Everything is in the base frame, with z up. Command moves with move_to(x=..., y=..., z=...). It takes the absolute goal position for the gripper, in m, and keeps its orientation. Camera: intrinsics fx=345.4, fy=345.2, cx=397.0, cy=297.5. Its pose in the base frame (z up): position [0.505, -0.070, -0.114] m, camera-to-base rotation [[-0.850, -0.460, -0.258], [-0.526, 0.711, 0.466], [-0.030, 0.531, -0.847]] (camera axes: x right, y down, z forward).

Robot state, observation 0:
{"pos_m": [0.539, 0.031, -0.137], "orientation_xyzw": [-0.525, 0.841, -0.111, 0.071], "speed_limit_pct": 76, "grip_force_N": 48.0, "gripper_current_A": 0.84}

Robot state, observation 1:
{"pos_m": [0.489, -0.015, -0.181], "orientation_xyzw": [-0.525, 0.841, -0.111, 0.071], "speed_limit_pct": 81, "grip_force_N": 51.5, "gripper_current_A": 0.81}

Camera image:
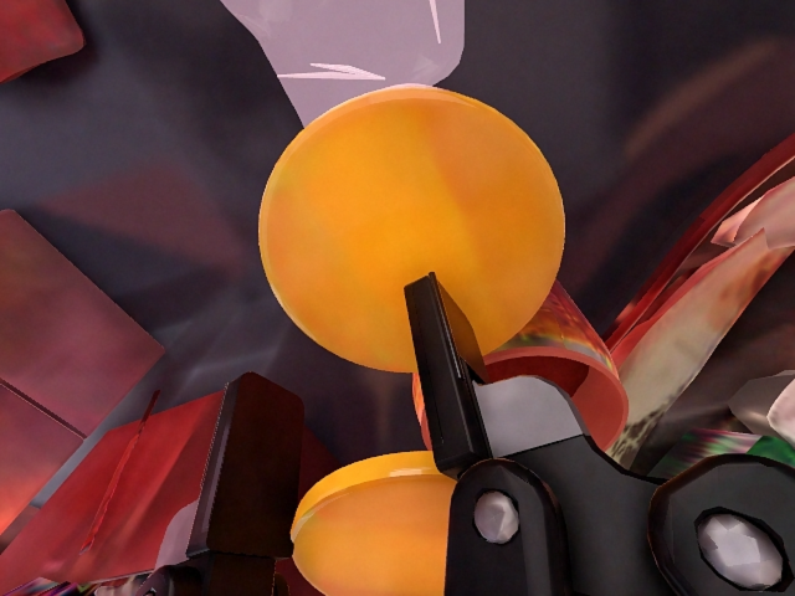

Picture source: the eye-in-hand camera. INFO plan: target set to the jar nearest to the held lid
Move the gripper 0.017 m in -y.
move_to(x=0.489, y=-0.032, z=-0.181)
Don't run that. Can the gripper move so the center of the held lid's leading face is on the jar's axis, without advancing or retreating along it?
move_to(x=0.466, y=-0.031, z=-0.181)
